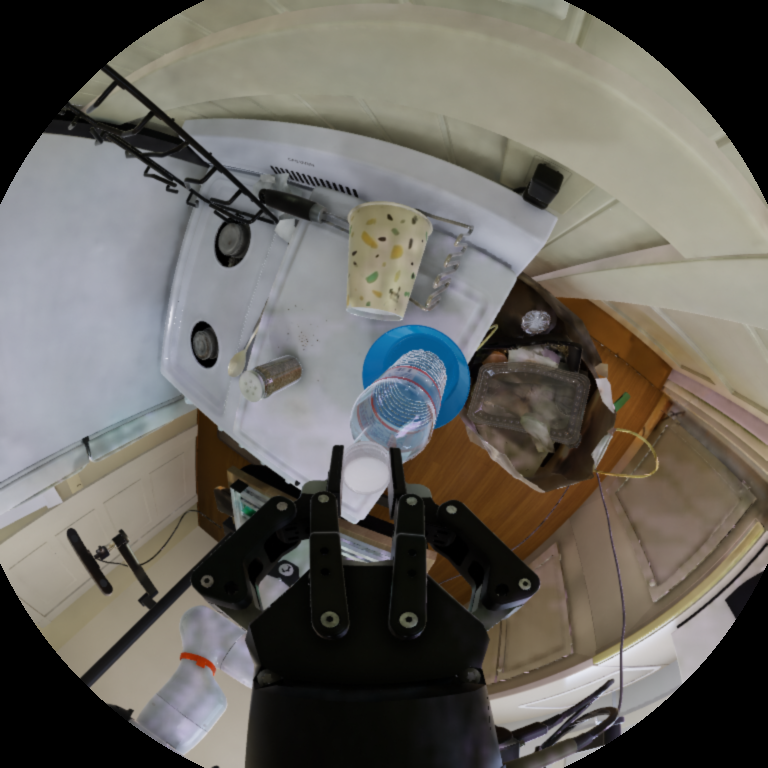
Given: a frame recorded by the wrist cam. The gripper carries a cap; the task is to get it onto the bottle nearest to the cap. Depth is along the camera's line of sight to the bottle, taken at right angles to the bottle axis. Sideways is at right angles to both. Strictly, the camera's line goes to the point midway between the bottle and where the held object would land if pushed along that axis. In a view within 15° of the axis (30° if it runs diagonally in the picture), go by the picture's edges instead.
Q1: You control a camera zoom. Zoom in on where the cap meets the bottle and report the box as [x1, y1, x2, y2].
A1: [330, 400, 430, 500]
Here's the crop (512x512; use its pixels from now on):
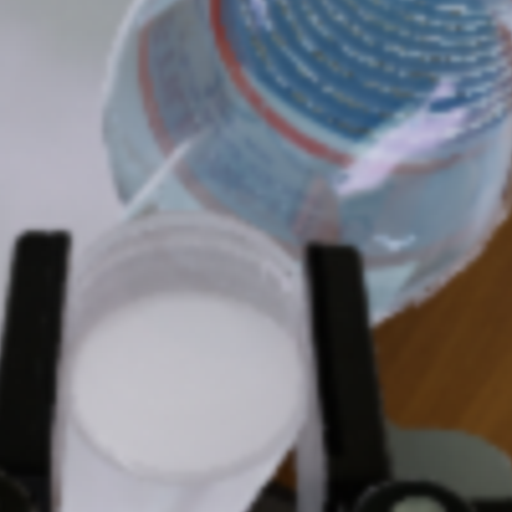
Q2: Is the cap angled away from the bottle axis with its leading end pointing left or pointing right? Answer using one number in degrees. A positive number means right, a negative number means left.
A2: -18
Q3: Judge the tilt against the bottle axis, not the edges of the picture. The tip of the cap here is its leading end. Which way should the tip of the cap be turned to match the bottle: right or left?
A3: Right
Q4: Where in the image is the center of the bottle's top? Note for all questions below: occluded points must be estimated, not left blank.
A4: (210, 273)
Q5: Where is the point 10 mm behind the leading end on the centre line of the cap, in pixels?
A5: (186, 368)
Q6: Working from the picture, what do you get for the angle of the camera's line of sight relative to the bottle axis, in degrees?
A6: 36
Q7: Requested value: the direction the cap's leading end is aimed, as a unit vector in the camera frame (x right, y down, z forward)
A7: [-0.07, -0.32, 0.95]
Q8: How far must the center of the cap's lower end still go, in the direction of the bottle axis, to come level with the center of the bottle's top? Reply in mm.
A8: 9.1 mm
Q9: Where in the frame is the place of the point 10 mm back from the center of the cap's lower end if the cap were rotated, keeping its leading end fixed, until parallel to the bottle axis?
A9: (153, 363)
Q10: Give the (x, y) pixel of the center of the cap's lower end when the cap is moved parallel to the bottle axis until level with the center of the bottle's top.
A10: (210, 278)
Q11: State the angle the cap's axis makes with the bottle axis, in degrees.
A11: 20
